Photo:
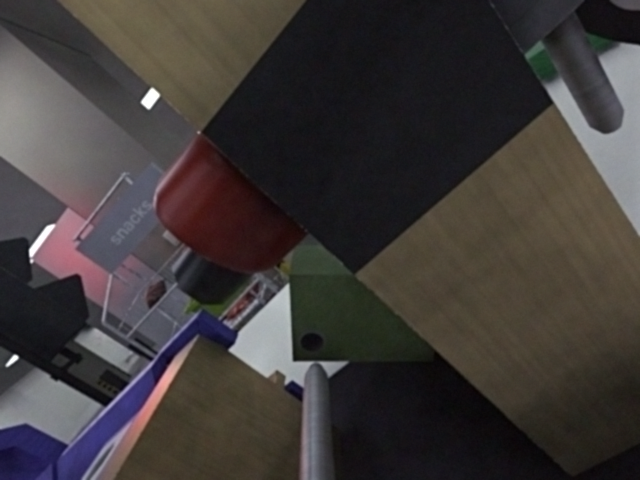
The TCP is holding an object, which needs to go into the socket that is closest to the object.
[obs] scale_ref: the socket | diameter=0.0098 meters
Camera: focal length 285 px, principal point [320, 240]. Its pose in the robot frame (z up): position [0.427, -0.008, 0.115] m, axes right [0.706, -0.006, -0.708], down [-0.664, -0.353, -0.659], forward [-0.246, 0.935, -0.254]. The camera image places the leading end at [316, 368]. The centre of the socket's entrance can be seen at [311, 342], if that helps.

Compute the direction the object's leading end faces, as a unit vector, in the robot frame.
[-0.12, 0.99, -0.10]
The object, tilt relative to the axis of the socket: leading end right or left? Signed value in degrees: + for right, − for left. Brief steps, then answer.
Leading end at [316, 368]
30 mm back along its center line: [316, 445]
If it were straight, that would be at [315, 459]
The difference has a component of 1.3 px right
At about 3.97 px/mm, that's 1.3 / 3.97 = 0.3 mm
Its rear end leans asin(0.3 / 30) = 1° that way, so its leading end points left
So: -1
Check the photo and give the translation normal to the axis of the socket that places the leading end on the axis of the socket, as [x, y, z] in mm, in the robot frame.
[-5.6, 0.0, -2.9]
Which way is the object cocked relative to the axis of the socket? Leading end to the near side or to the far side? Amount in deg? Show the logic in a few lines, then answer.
Leading end at [316, 368]
30 mm back along its center line: [316, 445]
If it were straight, that would be at [315, 459]
The difference has a component of 12.3 px to the near side
At about 2.67 px/mm, that's 12.3 / 2.67 = 4.6 mm
Its rear end leans asin(4.6 / 30) = 9° that way, so its leading end points to the far side
So: 9 degrees to the far side
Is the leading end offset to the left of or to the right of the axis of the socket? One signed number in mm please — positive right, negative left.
1.8
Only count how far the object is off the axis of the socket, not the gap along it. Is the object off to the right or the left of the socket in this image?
The right
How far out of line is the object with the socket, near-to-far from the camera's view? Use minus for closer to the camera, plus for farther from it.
-6.0 mm
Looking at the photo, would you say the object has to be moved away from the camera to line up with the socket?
Yes
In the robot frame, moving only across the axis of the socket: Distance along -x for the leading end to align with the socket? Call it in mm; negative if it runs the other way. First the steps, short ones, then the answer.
Move right ≈ -1.8 mm, along [0.69, 0.00, -0.72]
Move to the far side ≈ 6.0 mm, along [-0.72, 0.00, -0.69]
x: -1.8 × 0.69 + 6.0 × -0.72 = -5.6 mm
So: 5.6
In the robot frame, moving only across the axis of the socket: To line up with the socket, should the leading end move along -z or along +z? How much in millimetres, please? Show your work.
Move right ≈ -1.8 mm, along [0.69, 0.00, -0.72]
Move to the far side ≈ 6.0 mm, along [-0.72, 0.00, -0.69]
z: -1.8 × -0.72 + 6.0 × -0.69 = -2.8 mm
So: 2.8 mm -z
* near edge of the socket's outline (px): [312, 332]
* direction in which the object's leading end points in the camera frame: [-0.02, -0.21, 0.98]
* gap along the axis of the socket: 20.2 mm
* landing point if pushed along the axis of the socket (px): [316, 330]
